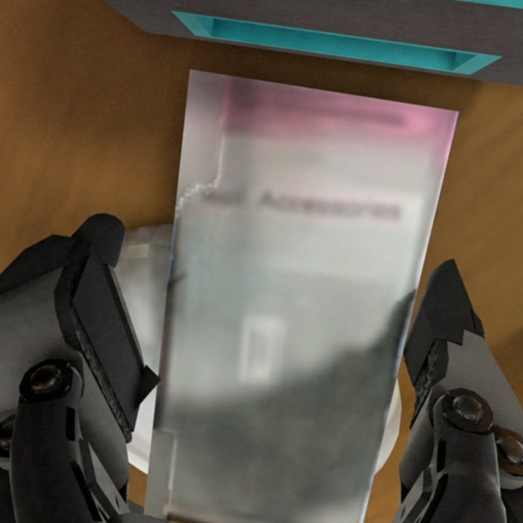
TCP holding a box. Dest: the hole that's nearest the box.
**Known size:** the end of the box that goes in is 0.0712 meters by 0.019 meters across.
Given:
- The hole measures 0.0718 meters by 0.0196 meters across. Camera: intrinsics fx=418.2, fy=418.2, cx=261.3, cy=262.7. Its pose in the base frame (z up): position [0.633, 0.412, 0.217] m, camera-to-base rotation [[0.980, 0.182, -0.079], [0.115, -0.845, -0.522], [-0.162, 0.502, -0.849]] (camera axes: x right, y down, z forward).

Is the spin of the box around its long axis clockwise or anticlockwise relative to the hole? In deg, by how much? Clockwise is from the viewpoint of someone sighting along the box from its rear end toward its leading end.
0°
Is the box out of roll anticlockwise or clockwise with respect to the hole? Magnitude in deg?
0°
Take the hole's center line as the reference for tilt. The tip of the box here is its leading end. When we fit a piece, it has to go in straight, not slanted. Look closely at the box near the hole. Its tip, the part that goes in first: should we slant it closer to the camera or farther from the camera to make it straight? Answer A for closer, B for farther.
A
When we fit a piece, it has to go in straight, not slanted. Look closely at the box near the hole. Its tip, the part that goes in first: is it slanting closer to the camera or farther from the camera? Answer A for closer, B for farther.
B
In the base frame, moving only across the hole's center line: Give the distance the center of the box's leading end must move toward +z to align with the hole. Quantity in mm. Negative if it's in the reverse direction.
0
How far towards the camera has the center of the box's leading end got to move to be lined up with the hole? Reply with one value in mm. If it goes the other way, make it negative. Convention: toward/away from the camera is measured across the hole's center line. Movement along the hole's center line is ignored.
0
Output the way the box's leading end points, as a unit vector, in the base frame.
[0.01, 0.94, -0.35]
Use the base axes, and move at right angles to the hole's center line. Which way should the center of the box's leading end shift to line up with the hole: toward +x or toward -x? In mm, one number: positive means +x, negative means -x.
0
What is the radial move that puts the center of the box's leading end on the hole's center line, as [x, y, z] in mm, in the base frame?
[0.1, 0.1, 0.2]
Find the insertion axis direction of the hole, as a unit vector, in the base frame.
[0.00, 0.96, -0.28]
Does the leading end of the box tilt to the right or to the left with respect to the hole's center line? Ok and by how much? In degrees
0°
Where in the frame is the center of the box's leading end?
[320, 97]
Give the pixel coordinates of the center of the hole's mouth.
[329, 44]
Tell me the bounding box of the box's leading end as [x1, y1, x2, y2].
[189, 69, 458, 122]
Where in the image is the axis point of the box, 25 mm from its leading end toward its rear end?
[303, 185]
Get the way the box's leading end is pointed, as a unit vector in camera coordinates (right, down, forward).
[0.17, -0.97, -0.19]
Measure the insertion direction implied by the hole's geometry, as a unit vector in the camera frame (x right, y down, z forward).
[0.16, -0.95, -0.26]
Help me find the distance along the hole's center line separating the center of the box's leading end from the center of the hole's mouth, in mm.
14
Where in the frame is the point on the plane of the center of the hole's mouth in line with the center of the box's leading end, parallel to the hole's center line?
[329, 45]
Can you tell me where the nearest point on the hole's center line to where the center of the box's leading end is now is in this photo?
[320, 97]
